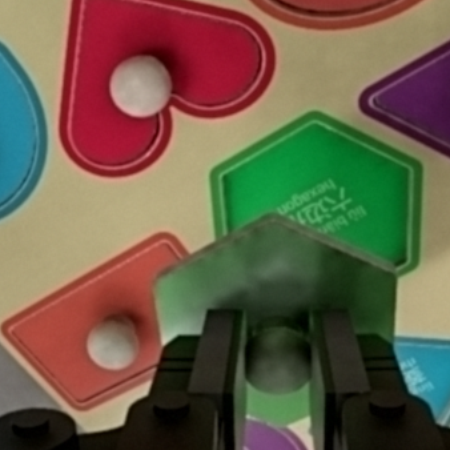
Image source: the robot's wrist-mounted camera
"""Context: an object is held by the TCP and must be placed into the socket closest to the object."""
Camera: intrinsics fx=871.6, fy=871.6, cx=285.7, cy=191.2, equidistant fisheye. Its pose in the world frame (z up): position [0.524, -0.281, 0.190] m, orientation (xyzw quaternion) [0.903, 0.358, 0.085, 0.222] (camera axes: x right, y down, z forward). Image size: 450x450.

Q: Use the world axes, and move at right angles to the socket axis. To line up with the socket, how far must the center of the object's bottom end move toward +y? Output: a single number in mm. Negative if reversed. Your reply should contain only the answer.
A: 1.9
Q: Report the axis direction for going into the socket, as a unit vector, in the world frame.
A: [0.00, 0.00, -1.00]
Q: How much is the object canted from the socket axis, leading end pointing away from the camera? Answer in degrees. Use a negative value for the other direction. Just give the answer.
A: -3
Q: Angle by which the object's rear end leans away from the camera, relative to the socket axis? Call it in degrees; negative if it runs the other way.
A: 3
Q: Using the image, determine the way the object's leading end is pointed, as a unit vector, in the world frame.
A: [-0.05, 0.03, -1.00]
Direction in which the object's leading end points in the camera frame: [-0.02, -0.51, 0.86]
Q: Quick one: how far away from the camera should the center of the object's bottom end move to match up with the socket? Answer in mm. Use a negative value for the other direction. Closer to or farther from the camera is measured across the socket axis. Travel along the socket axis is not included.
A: 6.1
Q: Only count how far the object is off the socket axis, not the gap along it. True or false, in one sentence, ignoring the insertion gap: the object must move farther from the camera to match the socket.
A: True, it must move farther from the camera.
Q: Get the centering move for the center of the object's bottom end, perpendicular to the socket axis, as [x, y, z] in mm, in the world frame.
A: [10.6, 1.9, 0.0]
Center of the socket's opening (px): (317, 220)
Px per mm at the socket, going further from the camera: 3.6
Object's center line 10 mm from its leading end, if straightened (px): (276, 356)
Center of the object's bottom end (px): (277, 323)
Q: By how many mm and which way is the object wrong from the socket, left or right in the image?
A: 8.9 mm left
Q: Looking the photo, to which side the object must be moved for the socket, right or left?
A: Right
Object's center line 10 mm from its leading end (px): (277, 358)
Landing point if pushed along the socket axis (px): (280, 198)
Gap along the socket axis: 50.3 mm
